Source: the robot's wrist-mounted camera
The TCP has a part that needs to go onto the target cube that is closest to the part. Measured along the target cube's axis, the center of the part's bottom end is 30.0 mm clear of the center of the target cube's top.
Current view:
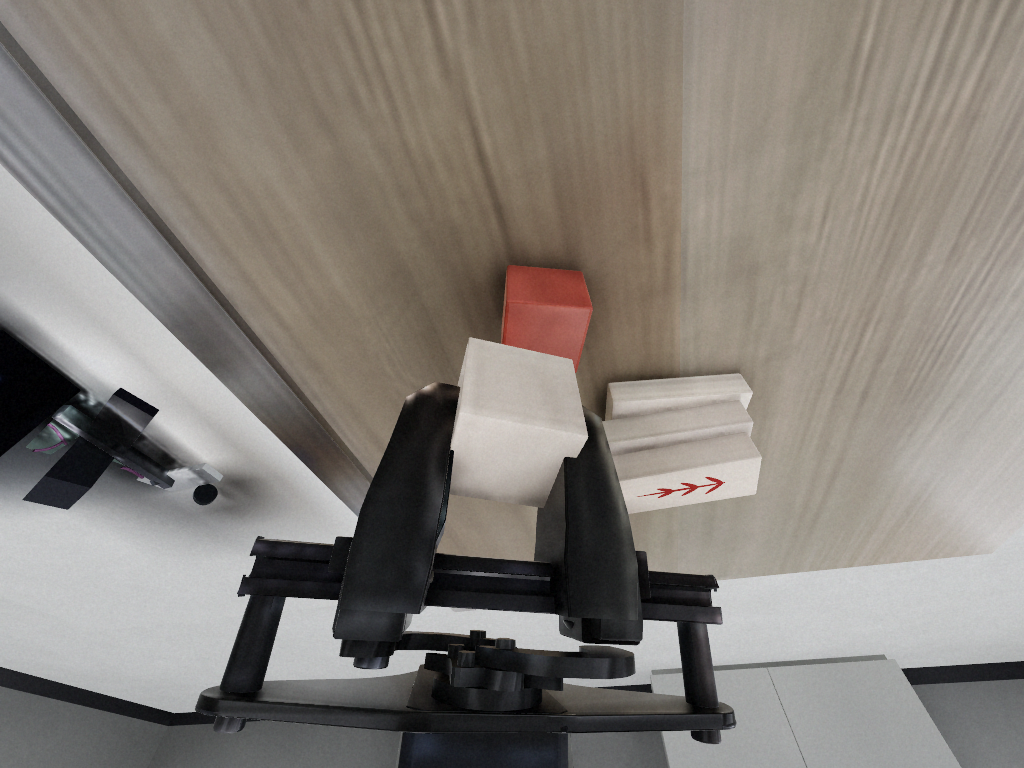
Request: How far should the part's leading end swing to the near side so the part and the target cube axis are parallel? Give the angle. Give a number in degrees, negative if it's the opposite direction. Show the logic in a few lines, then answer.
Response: If it were straight, the part would be seen about 42° from end-on
It's seen about 40° from end-on
Its tail end leans 42 - 40 = 2° to the near side, so its leading end points to the far side
Answer: +2
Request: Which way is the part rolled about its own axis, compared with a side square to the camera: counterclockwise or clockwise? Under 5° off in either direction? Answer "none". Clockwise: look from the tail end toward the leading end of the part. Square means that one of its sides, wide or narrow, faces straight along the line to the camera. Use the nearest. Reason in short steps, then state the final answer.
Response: Across its leading end, its midline runs from (459, 377) to (555, 396)
Square to the camera, that would run from (458, 387) to (558, 387)
So it's rolled about 15° clockwise
Answer: clockwise
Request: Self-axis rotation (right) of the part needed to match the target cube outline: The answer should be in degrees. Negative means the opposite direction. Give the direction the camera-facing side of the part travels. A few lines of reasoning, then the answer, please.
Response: Across its leading end, its midline runs from (459, 377) to (555, 396)
Matched to the target cube, that would run from (458, 384) to (557, 390)
So it's rolled about 10° right
Answer: -10
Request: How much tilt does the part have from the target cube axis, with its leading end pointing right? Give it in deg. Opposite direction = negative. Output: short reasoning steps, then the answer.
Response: Leading end at (508, 387)
20 mm back along its center line: (508, 439)
If it were straight, that would be at (507, 440)
The difference has a component of 0.9 px right
At about 4.02 px/mm, that's 0.9 / 4.02 = 0.2 mm
Its tail end leans asin(0.2 / 20) = 1° that way, so its leading end points left
Answer: -1
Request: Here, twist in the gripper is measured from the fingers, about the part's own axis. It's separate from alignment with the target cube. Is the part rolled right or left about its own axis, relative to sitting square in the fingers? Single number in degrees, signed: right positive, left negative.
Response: +6
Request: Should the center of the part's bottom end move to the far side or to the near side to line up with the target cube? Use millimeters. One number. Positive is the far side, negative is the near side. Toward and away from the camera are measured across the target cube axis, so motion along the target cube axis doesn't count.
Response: +5.3
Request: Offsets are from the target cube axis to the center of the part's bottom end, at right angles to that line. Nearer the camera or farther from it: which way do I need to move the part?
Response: Farther from it.
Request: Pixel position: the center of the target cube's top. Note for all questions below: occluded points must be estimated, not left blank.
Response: (544, 340)
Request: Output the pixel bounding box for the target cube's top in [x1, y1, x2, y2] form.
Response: [499, 300, 594, 374]
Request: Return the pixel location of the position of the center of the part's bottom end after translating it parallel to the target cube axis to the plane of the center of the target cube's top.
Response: (509, 329)
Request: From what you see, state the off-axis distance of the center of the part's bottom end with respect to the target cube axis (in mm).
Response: 13.0 mm
